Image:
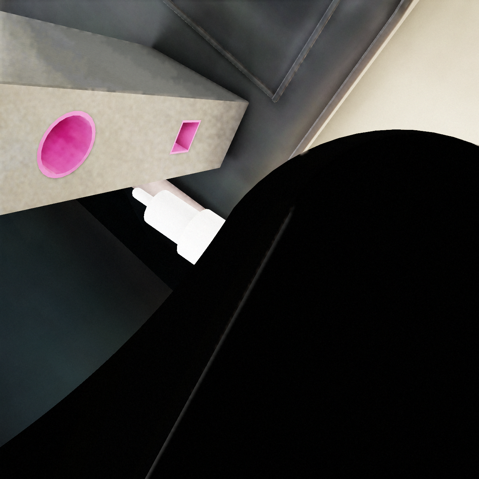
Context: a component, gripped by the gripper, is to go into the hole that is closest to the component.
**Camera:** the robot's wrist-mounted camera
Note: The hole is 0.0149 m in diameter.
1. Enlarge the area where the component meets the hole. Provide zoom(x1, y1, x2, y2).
zoom(0, 20, 280, 300)
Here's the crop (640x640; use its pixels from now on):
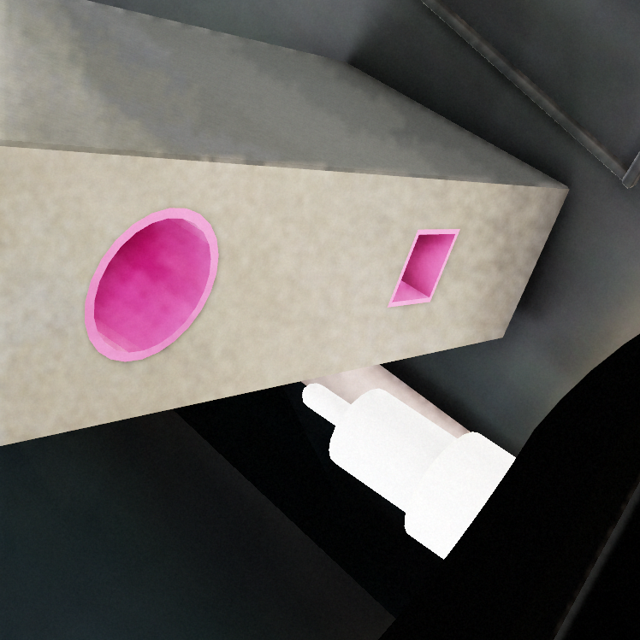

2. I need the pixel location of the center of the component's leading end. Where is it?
[305, 389]

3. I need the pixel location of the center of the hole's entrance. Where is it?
[155, 286]

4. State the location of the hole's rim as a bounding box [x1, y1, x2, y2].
[93, 218, 211, 352]

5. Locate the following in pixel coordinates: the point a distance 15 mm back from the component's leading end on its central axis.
[420, 468]

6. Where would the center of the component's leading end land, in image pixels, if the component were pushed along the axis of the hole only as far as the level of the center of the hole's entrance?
[176, 304]

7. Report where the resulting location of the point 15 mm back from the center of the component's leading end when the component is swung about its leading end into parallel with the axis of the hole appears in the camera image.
[423, 467]

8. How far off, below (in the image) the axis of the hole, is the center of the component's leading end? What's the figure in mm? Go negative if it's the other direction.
0.3

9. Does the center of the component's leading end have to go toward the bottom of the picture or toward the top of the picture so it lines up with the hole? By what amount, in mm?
Up, 0.3 mm

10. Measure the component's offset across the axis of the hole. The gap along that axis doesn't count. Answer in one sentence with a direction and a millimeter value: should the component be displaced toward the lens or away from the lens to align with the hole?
It should be displaced 4.4 mm toward the lens.

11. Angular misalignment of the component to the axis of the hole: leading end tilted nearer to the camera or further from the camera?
Further

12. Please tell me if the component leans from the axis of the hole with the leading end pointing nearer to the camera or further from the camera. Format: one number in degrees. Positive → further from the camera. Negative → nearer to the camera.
1.8
